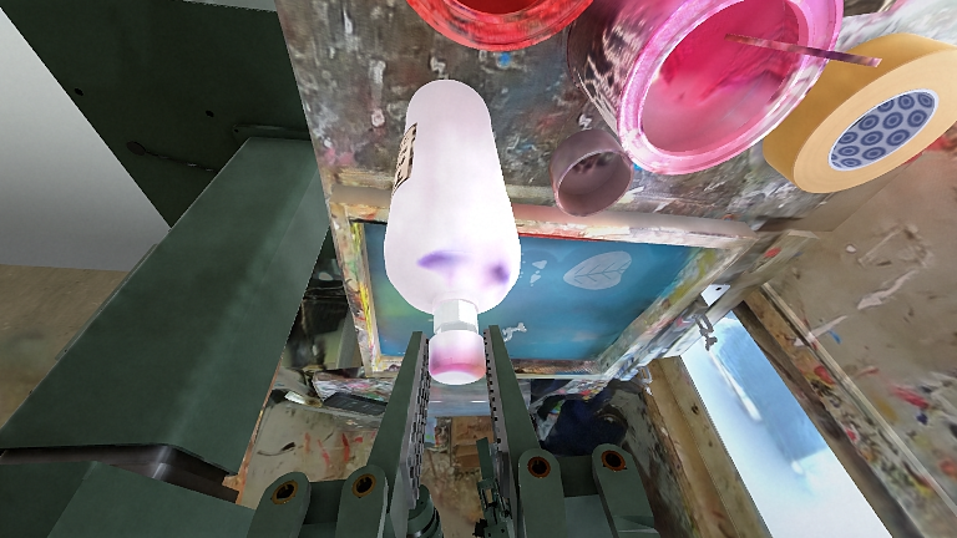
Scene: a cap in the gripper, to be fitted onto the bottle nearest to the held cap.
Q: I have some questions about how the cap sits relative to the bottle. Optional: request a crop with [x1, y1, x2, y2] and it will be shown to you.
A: [400, 280, 530, 410]
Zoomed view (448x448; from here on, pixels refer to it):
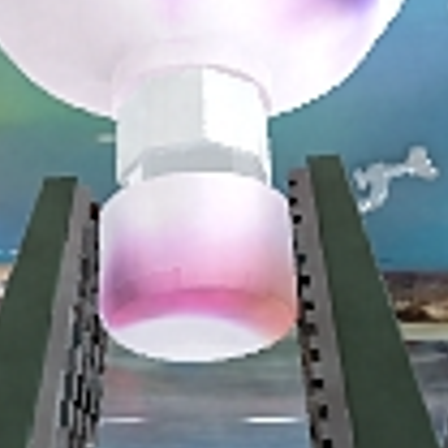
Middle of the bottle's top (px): (194, 181)
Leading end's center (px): (196, 220)
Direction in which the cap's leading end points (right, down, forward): [-0.08, -0.74, 0.66]
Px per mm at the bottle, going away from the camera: 3.6
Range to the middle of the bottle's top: 16.7 cm
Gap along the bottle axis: 5 mm
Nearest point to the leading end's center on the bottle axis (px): (194, 214)
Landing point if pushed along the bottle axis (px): (196, 186)

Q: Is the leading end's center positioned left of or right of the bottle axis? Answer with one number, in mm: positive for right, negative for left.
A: 0

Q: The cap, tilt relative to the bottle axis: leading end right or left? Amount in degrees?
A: 1 degree left

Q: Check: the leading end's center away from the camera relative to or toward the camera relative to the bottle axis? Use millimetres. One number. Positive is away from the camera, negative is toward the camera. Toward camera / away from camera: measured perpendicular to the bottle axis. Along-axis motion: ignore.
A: +2
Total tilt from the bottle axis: 1 degree
